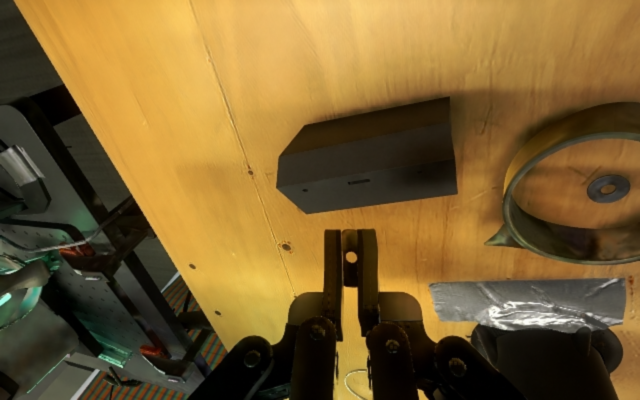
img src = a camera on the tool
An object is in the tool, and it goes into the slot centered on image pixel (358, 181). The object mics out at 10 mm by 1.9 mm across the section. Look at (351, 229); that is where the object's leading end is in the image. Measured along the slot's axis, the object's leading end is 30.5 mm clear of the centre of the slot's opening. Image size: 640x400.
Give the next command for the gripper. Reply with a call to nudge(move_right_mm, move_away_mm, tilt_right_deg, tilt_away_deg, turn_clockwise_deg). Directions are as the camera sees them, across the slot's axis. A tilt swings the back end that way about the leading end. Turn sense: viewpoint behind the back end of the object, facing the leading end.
nudge(4.3, 12.9, 0, 6, -27)

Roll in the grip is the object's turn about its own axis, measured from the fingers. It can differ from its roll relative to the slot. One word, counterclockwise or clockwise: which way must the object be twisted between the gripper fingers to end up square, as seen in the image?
counterclockwise

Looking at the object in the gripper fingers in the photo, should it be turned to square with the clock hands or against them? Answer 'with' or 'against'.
against

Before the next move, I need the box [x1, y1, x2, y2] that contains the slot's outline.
[347, 178, 370, 185]

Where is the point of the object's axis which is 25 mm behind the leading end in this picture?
(351, 285)

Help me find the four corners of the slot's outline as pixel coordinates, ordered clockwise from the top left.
(347, 182), (369, 178), (370, 181), (349, 185)

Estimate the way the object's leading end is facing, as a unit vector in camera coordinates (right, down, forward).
[0.04, -0.86, 0.51]

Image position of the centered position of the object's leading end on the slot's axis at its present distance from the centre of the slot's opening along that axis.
(360, 238)

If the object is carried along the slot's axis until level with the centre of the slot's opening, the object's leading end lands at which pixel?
(350, 169)
